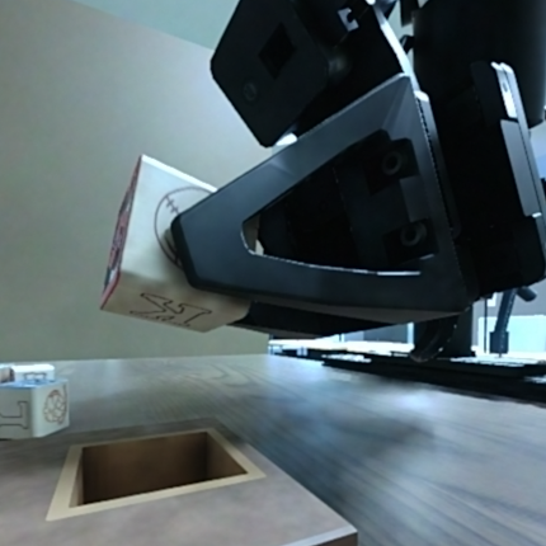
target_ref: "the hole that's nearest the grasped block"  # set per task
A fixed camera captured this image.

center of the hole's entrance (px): (156, 459)
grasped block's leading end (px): (169, 314)
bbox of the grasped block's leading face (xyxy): [98, 280, 249, 334]
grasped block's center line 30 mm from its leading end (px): (185, 208)
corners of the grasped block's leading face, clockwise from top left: (115, 280), (249, 316), (202, 334), (98, 311)
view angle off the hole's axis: 70 deg
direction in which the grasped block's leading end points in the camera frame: [-0.10, 0.97, -0.21]
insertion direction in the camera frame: [0.00, 1.00, 0.03]
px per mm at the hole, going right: 4.7
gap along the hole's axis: 33.2 mm
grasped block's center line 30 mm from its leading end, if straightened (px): (167, 194)
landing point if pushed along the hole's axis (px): (170, 443)

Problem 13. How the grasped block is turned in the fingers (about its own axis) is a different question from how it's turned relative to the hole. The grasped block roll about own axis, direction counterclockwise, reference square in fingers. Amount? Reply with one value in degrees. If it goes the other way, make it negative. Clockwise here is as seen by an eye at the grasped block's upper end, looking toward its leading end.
-2

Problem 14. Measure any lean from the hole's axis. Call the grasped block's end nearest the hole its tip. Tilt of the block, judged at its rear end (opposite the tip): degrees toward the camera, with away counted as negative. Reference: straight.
-12°

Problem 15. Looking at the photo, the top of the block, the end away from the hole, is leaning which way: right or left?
right

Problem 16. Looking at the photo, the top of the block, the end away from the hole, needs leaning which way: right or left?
left

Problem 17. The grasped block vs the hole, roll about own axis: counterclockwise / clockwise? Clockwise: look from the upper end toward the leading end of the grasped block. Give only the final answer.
counterclockwise

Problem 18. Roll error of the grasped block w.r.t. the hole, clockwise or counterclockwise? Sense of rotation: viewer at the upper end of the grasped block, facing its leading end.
counterclockwise

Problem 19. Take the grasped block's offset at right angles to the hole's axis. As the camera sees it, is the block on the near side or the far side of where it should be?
the far side

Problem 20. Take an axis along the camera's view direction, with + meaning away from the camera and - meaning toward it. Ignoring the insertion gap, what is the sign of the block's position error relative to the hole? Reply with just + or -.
+
